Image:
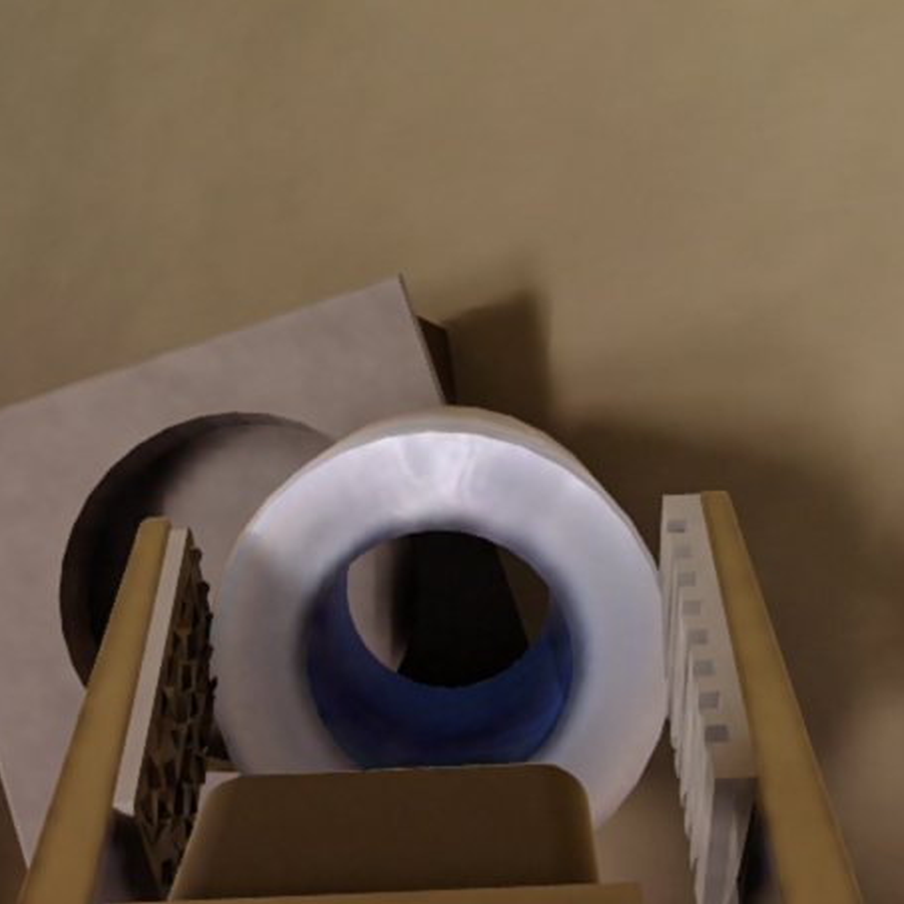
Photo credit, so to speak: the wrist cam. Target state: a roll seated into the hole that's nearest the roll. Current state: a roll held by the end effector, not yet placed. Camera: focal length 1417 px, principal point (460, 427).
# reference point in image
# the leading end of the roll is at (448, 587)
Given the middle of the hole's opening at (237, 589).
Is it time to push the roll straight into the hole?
Not yet. Swing the roll's tail end 10.1° toward the top of the picture, pivoting on its leading end. Move the roll 34 mm to the left. Then slide it straight in.

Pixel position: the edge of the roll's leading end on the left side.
(266, 587)

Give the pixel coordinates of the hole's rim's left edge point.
(58, 589)

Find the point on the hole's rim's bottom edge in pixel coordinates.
(233, 773)

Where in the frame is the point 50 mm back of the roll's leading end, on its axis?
(440, 656)

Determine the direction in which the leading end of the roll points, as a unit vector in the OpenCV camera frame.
[0.01, -0.05, 1.00]

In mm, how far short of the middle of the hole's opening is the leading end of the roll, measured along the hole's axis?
Unclear when looking along the axis: roughly 0 to 13 mm. A side view would settle it.

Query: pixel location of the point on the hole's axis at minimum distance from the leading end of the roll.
(231, 589)

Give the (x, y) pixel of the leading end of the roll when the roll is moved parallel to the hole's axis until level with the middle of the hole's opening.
(449, 587)
